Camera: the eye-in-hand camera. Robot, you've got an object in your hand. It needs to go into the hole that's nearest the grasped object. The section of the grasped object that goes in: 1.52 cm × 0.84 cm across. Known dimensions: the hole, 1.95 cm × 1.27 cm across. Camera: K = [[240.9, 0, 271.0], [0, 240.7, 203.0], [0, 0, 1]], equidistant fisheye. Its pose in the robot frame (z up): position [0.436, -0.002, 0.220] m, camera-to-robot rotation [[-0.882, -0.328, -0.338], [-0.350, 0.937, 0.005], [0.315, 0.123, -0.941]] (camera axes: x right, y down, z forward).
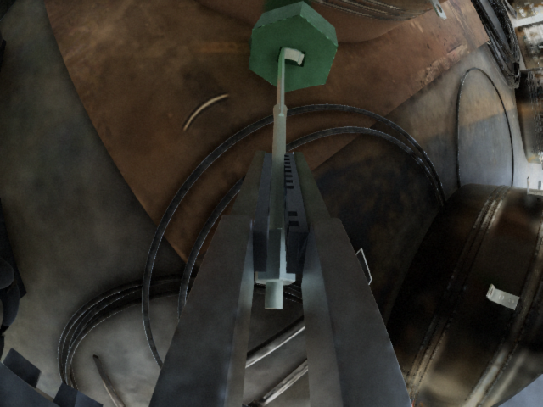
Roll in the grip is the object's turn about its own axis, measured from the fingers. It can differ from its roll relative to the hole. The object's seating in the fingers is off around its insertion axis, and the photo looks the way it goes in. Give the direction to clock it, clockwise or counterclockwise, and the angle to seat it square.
counterclockwise, 11°
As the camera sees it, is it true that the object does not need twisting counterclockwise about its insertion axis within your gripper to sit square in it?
No
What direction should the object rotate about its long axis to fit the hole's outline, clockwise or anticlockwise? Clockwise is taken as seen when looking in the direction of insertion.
Anticlockwise
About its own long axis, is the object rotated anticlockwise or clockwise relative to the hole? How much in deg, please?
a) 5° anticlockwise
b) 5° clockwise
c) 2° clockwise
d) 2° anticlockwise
b
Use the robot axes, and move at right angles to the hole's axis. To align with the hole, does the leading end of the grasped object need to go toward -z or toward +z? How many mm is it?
2.7 mm -z
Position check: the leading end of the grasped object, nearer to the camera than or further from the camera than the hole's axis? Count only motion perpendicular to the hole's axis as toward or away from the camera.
Nearer
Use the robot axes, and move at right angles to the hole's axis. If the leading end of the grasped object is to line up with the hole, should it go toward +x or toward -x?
-x
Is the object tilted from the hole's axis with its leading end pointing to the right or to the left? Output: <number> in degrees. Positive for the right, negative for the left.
-6
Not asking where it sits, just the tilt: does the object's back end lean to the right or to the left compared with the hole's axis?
Right
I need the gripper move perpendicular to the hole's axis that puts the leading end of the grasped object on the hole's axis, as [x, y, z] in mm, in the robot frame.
[-1.7, 1.5, -2.7]
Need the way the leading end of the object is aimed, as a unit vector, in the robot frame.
[0.10, -0.84, -0.53]
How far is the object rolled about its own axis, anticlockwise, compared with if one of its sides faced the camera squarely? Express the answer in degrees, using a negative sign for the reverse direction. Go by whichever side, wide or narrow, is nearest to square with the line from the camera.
-17
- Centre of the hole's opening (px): (291, 57)
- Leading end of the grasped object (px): (291, 53)
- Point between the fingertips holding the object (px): (278, 166)
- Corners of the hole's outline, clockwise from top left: (278, 46), (307, 52), (303, 67), (275, 61)
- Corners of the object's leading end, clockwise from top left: (283, 46), (301, 50), (298, 60), (280, 56)
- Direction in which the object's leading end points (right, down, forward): [0.04, -0.88, 0.47]
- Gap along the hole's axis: 1.4 mm
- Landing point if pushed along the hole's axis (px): (291, 52)
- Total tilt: 6°
